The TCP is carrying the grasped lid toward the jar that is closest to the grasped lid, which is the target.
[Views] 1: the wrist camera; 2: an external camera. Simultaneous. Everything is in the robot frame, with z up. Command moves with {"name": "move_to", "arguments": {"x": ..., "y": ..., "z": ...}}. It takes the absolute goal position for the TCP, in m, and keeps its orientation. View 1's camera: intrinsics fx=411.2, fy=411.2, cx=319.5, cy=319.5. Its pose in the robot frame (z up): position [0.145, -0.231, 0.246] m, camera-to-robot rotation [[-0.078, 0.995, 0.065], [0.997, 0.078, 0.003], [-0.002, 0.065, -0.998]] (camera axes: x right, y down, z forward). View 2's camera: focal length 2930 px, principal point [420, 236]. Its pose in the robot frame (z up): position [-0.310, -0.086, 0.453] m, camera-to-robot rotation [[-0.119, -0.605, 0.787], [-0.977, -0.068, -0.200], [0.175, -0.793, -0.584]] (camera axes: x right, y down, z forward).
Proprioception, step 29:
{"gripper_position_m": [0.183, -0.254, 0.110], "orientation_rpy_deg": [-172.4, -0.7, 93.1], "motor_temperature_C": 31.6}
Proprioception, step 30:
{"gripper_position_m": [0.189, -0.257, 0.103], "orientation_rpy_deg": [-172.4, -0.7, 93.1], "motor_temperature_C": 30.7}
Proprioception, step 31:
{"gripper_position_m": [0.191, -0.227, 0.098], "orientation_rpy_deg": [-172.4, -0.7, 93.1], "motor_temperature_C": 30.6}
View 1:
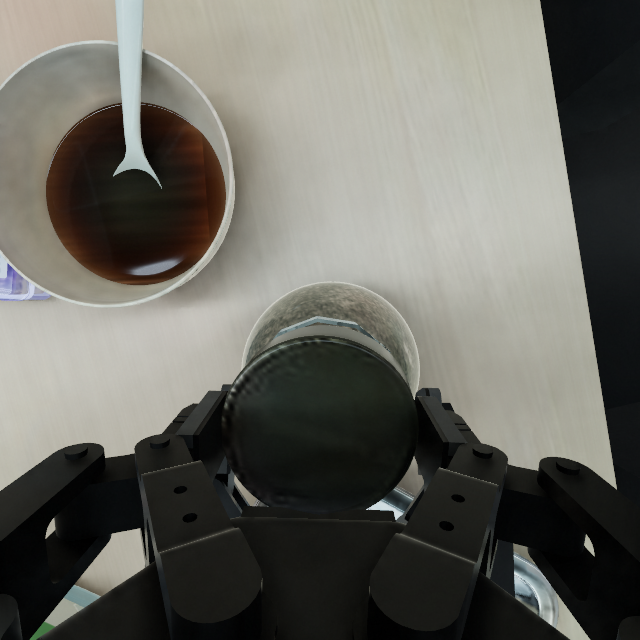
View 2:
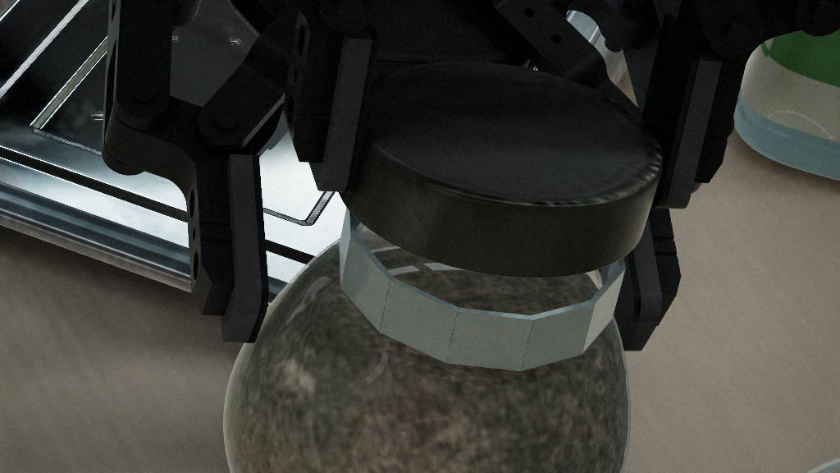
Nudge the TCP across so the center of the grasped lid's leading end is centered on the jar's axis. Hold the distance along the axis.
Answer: {"name": "move_to", "arguments": {"x": 0.187, "y": -0.227, "z": 0.098}}

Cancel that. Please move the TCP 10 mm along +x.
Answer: {"name": "move_to", "arguments": {"x": 0.201, "y": -0.227, "z": 0.098}}

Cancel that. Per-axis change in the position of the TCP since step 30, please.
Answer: [0.002, 0.030, -0.005]

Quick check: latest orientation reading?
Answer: [-172.4, -0.7, 93.1]

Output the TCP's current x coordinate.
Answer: 0.191 m
